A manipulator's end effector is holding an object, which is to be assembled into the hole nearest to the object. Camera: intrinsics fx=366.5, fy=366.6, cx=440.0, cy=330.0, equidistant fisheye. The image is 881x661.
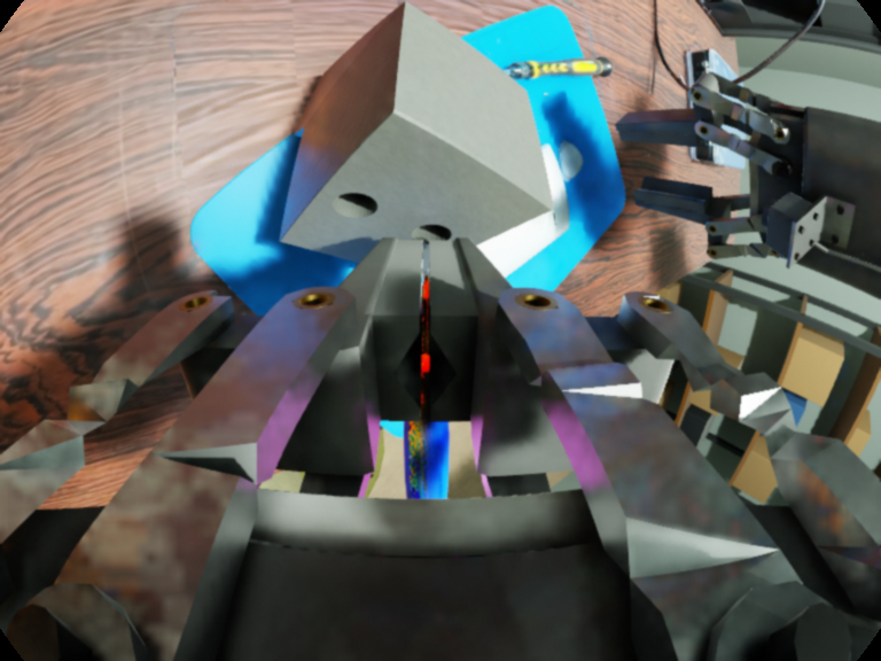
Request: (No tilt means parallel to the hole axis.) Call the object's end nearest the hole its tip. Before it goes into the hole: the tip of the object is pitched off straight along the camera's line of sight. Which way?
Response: Away from the lens
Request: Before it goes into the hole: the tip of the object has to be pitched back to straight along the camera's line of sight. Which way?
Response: Toward the lens
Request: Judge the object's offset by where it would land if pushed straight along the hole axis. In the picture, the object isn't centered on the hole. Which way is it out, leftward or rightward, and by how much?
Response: Leftward, 1.8 mm
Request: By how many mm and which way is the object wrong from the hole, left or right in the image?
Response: 1.8 mm left
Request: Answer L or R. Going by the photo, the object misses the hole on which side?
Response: L
